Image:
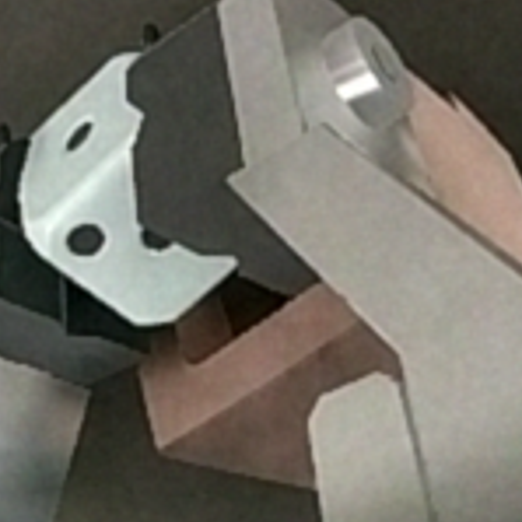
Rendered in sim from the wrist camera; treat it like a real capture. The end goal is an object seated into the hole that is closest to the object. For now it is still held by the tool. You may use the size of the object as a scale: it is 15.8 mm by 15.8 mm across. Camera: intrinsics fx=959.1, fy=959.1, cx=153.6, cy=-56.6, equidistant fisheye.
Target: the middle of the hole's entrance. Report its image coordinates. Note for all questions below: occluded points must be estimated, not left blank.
(231, 255)
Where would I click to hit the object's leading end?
(201, 236)
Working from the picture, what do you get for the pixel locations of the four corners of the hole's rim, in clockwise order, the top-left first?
(150, 237), (271, 141), (327, 275), (188, 371)
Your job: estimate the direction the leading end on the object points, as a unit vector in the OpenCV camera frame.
[0.67, 0.66, 0.32]
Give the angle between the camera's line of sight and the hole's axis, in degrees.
45 degrees
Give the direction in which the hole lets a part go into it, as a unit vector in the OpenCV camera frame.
[0.68, 0.51, 0.52]
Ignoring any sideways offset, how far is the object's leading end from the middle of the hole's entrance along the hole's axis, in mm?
5.0 mm
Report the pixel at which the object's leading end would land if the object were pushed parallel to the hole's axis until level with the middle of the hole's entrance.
(236, 253)
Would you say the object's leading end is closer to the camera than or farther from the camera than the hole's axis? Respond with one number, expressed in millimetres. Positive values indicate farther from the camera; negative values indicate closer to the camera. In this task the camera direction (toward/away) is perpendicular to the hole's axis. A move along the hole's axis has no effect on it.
-0.5
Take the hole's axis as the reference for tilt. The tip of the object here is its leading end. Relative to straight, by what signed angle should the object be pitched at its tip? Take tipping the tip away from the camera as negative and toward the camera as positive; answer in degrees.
-10°
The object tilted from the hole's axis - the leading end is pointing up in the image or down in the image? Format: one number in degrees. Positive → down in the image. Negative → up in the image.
10
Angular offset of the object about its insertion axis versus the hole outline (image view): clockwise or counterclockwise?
counterclockwise
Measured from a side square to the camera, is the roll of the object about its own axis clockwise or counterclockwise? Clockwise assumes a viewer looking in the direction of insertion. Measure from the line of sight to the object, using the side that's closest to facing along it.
clockwise
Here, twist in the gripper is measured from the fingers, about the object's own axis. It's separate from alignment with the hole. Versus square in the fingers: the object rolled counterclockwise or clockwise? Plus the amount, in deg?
counterclockwise, 23 degrees
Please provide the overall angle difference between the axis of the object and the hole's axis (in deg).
14 degrees
